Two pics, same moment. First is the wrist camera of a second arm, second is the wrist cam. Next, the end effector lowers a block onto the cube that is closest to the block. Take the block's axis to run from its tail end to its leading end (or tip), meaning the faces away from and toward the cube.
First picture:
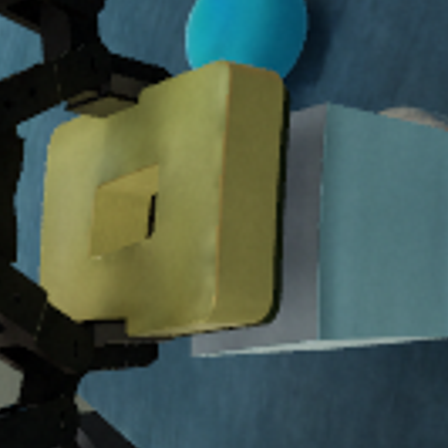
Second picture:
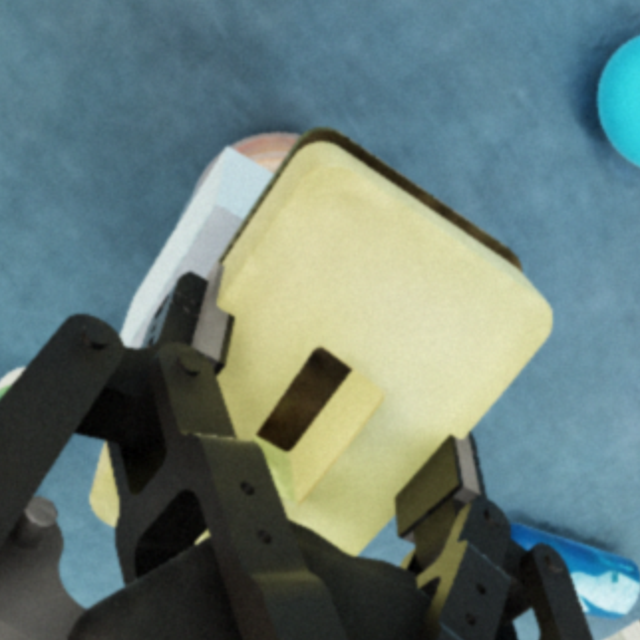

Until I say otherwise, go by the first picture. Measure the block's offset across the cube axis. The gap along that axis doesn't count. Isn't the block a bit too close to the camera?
No
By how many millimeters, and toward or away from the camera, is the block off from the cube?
16 mm away from the camera.
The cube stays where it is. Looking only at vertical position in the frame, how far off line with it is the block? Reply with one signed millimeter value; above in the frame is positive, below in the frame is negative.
+2 mm
